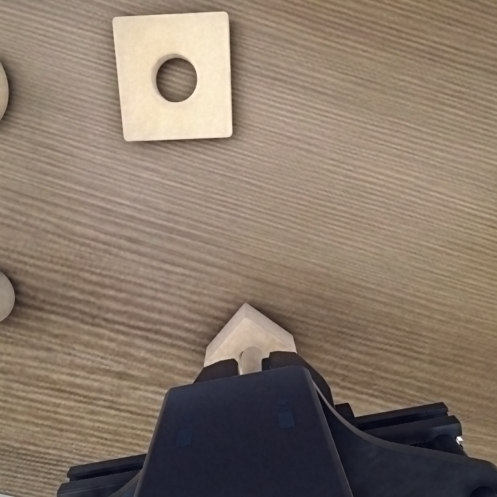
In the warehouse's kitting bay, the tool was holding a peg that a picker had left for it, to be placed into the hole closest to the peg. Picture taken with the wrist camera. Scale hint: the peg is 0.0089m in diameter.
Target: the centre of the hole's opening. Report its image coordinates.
[249, 360]
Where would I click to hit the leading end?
[252, 355]
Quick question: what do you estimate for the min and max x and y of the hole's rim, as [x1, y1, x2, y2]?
[238, 350, 260, 370]
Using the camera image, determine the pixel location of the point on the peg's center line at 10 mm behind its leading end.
[253, 367]
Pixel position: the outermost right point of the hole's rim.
[260, 359]
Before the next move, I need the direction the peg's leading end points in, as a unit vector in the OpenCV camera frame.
[-0.03, -0.20, 0.98]
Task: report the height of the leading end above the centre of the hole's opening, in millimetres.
9
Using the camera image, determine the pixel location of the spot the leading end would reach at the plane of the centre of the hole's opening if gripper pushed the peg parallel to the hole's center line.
[251, 345]
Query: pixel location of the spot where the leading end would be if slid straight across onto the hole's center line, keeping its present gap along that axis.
[249, 371]
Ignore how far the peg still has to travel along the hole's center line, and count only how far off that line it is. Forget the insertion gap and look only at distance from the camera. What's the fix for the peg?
Move it away from the camera.
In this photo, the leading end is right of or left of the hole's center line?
Right
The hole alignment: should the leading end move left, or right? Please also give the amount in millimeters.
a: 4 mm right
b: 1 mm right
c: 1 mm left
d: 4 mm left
c
